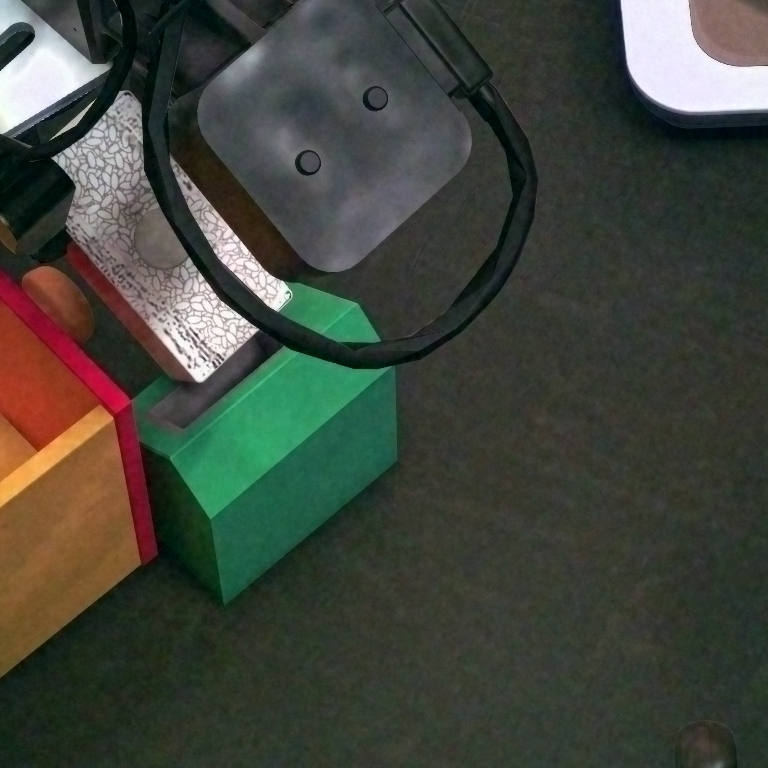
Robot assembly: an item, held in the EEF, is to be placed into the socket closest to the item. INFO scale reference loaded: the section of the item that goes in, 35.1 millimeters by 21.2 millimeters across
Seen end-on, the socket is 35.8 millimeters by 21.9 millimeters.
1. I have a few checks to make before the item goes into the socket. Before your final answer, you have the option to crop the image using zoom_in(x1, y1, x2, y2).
zoom_in(0, 90, 410, 500)
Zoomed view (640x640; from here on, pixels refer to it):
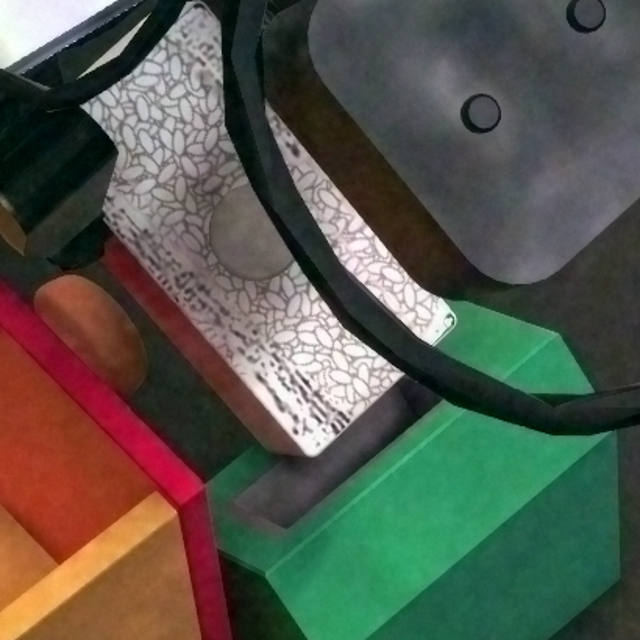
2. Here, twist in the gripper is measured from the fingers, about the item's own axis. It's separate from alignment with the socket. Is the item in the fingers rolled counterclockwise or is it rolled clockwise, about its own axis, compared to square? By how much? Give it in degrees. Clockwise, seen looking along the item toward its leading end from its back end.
1° clockwise
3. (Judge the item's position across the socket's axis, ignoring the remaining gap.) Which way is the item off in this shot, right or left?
It's off to the right.
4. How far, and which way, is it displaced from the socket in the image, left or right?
9 mm right
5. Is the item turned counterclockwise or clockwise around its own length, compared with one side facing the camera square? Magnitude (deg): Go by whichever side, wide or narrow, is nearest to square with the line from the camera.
14° counterclockwise
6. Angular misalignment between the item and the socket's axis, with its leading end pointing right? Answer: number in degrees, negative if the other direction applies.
7
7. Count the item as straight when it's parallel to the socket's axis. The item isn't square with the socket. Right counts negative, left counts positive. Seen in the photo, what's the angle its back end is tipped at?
7°
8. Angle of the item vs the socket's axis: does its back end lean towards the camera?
no
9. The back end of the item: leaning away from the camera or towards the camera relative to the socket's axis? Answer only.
away
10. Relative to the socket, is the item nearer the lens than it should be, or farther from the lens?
Farther
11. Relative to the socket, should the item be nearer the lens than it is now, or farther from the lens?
Nearer
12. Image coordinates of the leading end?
[366, 390]
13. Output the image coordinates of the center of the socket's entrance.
[339, 449]
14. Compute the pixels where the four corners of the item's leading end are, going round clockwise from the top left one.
[272, 457], [417, 320], [461, 322], [313, 462]
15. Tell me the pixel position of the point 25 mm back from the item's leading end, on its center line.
[272, 277]
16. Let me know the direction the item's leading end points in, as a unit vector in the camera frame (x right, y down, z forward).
[0.61, 0.74, 0.28]
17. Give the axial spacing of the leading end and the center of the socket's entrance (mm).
5
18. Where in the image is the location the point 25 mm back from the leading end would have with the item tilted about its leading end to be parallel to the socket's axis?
[291, 273]
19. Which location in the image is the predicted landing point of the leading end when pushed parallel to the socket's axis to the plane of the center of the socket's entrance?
[380, 411]
